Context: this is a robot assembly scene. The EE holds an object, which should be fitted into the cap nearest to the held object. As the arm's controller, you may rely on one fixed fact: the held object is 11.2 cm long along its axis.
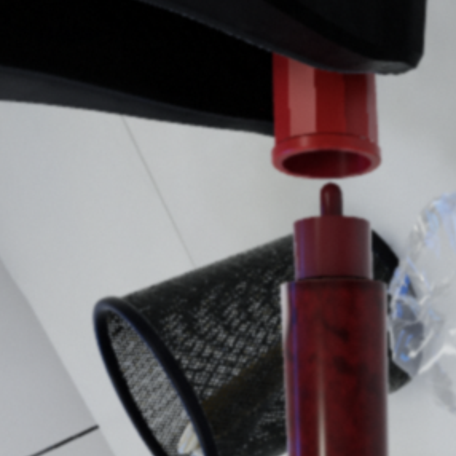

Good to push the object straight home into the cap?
Yes. It's lined up and straight, so slide it straight in.
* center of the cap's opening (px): (326, 164)
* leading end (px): (330, 182)
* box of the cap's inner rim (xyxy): [281, 150, 371, 177]
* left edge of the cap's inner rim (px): (282, 165)
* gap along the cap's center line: 2 mm
